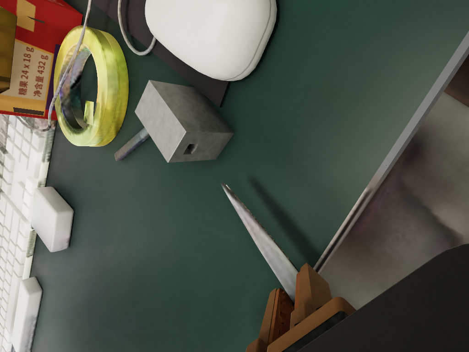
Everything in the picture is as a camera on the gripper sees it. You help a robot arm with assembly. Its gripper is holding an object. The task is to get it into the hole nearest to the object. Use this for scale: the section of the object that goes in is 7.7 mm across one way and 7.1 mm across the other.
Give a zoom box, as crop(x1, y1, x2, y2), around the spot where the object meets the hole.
crop(140, 80, 290, 230)
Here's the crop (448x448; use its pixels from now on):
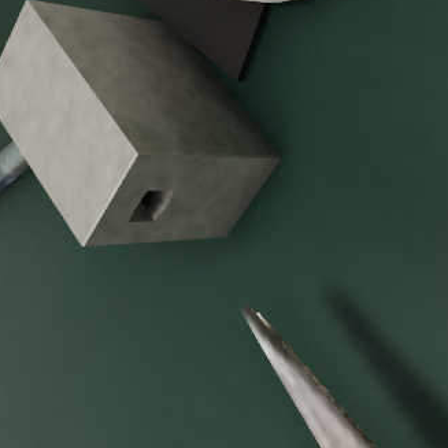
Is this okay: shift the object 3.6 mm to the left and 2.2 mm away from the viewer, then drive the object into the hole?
Not yet. Roll the object 28.4° anticlockwise, as seen from its back end. Then make that move, and guide it straight in.
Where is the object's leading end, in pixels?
(250, 311)
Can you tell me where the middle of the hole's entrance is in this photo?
(152, 206)
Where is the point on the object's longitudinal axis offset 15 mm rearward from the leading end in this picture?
(295, 374)
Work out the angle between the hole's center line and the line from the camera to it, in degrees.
58.3°
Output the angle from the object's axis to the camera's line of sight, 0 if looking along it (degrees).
66.2°
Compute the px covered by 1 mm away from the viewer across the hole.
2.7
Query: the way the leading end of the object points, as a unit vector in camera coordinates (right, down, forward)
[-0.55, -0.73, 0.41]
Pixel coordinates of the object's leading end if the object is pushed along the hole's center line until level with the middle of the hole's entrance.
(163, 190)
